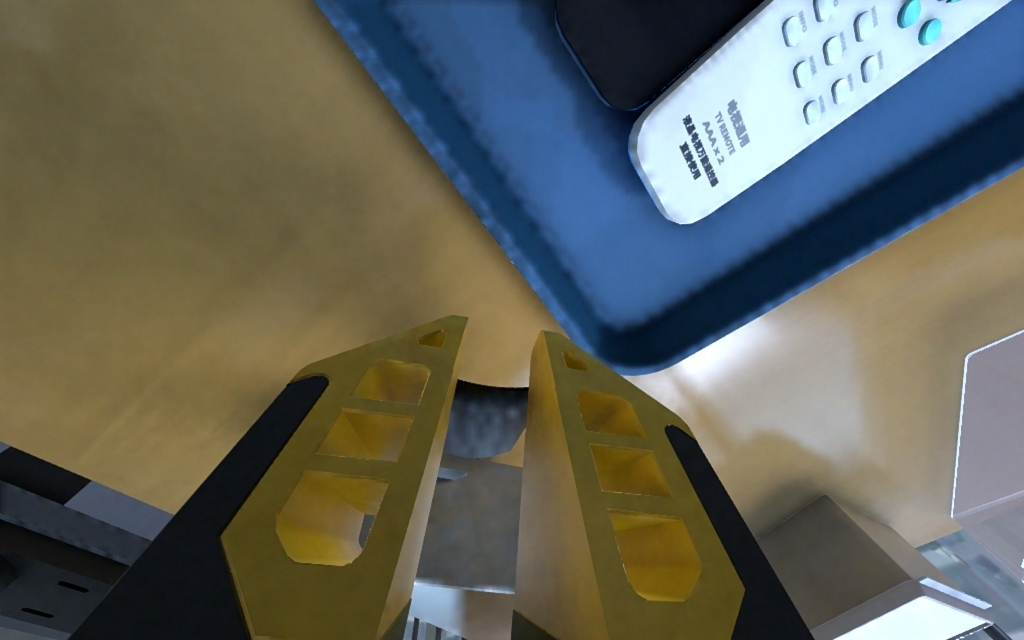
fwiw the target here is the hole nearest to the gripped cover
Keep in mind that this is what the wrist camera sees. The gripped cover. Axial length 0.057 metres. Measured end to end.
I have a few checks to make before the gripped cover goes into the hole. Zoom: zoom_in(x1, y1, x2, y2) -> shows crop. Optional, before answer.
zoom_in(300, 340, 560, 600)
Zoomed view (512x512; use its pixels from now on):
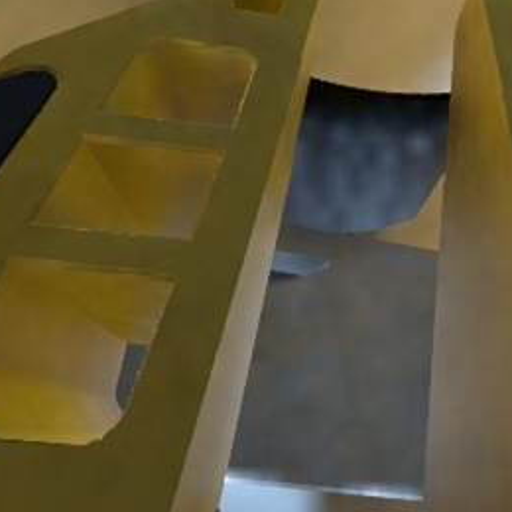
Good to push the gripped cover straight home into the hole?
No. Tilt the gripped cover's back end 9° right, pivoting on its leading end. Shift the gripped cover 13.2 mm left and 6.4 mm toward the bottom of the picture. Then slide it straight in.
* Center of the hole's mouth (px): (243,262)
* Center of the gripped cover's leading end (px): (326,215)
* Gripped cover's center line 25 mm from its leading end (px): (339,172)
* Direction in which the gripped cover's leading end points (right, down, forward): [-0.19, 0.60, 0.78]
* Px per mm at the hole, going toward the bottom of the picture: 5.1
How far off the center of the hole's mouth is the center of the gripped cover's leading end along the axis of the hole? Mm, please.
Unclear when looking along the axis: probably 5 to 22 mm. A side view would settle it.
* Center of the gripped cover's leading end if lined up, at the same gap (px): (257,243)
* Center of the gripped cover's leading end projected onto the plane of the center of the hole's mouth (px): (307,236)
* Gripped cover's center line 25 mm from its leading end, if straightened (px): (361,178)
